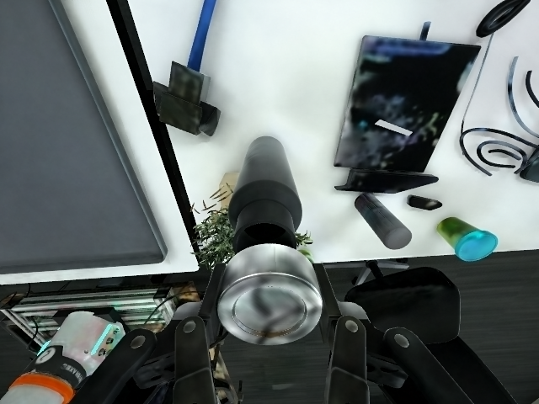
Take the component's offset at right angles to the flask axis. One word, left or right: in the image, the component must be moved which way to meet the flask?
left
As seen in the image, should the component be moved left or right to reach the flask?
Left
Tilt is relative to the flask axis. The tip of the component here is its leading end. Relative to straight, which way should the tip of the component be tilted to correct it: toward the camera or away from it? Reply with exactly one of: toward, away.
toward
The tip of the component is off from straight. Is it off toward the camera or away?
away
